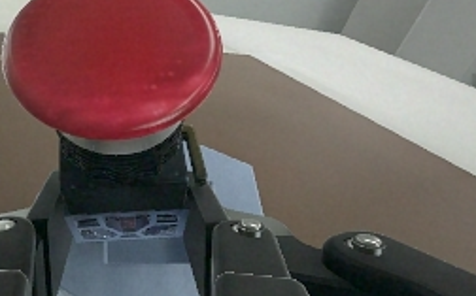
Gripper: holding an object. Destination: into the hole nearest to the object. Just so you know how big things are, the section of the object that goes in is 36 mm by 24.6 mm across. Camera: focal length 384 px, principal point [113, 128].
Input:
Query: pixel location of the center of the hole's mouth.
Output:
[159, 219]
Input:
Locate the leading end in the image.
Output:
[127, 208]
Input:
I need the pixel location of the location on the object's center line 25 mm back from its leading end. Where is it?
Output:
[122, 174]
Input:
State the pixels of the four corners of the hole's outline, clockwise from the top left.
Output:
[102, 183], [213, 180], [226, 262], [100, 264]
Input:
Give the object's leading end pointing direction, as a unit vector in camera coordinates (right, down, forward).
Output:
[0.09, 0.56, 0.82]
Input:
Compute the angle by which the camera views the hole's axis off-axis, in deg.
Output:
21.9
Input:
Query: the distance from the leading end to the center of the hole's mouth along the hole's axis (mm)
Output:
8.2
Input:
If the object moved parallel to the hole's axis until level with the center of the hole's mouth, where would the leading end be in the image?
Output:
[128, 217]
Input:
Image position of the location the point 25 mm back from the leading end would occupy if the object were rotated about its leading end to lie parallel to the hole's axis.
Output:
[123, 173]
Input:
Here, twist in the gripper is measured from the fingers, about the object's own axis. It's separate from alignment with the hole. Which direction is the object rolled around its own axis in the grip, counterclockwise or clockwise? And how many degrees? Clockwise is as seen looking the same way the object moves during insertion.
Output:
1.6° counterclockwise
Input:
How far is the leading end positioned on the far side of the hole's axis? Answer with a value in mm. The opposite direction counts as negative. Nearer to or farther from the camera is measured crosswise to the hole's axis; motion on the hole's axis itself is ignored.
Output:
+1.0
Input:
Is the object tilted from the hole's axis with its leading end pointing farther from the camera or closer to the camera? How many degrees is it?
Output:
0.9° farther
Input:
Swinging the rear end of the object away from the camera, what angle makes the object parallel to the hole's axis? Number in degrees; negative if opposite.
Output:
+0.9
